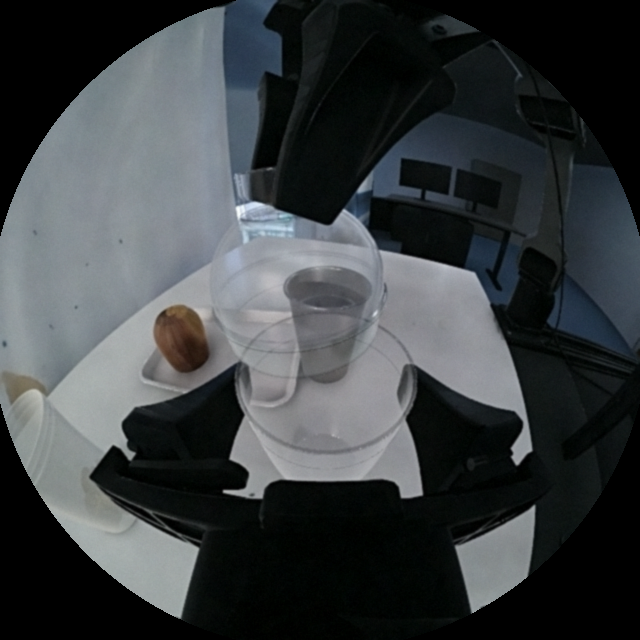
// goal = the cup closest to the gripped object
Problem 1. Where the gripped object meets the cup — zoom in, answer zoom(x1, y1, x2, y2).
zoom(160, 200, 540, 580)
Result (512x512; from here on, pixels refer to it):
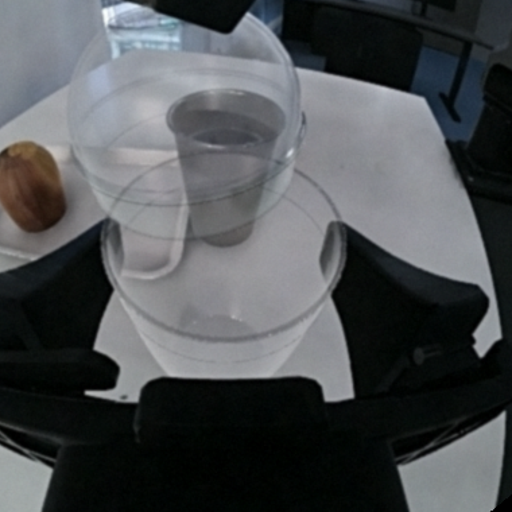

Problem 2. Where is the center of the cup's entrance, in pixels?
(224, 223)

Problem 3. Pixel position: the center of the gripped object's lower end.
(191, 158)

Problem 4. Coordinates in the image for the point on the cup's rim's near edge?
(233, 337)

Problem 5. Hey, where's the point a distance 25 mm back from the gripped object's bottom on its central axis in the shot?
(183, 102)

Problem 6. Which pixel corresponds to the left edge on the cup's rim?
(108, 223)

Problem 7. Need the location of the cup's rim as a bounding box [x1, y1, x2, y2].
[105, 152, 341, 337]

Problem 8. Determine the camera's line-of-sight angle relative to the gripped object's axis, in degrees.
53

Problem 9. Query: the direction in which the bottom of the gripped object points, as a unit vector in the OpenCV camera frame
[0.06, 0.78, 0.62]

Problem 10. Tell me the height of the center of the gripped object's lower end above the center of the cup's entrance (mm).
6.7

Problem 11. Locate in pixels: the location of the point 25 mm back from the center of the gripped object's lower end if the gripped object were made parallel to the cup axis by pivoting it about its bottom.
(188, 101)

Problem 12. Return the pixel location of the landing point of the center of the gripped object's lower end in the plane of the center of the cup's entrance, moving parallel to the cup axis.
(191, 171)

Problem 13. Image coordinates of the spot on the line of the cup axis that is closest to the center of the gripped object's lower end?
(225, 209)

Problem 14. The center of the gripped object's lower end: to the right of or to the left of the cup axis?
left

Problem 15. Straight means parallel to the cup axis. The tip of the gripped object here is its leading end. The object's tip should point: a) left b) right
a

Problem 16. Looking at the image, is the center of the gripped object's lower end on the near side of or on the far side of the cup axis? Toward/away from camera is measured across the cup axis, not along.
far side
